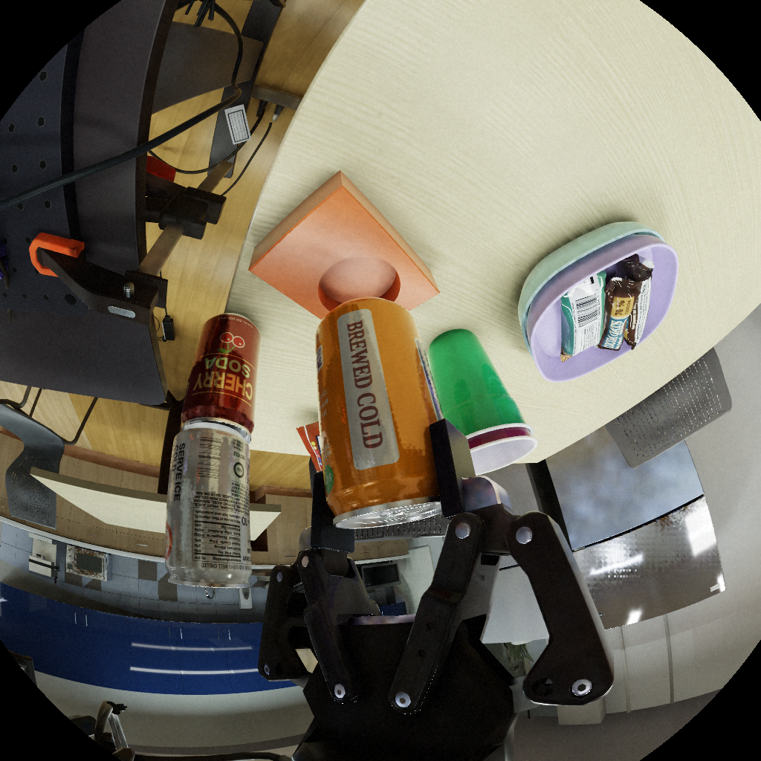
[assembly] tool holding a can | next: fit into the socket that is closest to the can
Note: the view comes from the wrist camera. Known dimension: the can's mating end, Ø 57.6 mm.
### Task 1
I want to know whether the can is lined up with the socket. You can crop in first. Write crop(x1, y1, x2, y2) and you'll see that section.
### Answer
crop(180, 130, 580, 530)
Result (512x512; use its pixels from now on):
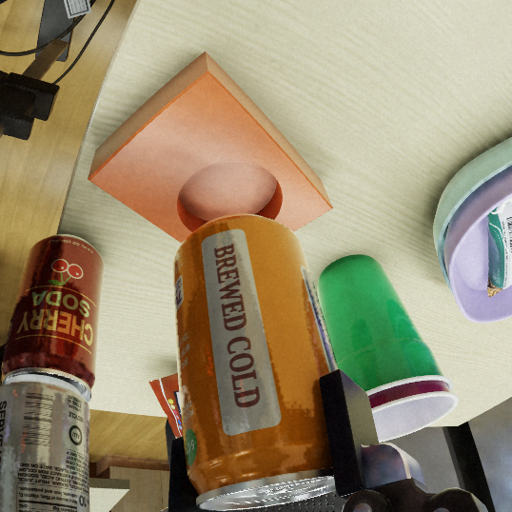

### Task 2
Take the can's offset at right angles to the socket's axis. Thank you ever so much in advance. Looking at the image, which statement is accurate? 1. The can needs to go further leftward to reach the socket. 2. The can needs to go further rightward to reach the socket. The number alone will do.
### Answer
2

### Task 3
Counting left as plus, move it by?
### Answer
-0.9 mm

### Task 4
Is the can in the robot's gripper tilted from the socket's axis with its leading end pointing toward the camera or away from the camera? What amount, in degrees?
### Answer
1 deg toward

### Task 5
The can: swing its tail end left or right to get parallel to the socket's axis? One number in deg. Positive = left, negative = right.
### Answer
1

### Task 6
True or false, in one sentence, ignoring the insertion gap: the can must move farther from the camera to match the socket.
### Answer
True, it must move farther from the camera.

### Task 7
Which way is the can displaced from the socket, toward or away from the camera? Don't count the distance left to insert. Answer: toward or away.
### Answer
toward
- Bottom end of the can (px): [235, 250]
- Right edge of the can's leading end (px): [287, 242]
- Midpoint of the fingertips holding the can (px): [264, 408]
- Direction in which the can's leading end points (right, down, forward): [-0.16, -0.84, 0.53]
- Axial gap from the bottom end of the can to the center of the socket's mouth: 48.8 mm
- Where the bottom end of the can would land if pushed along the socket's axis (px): [225, 185]
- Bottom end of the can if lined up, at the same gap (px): [240, 270]
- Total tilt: 2 deg
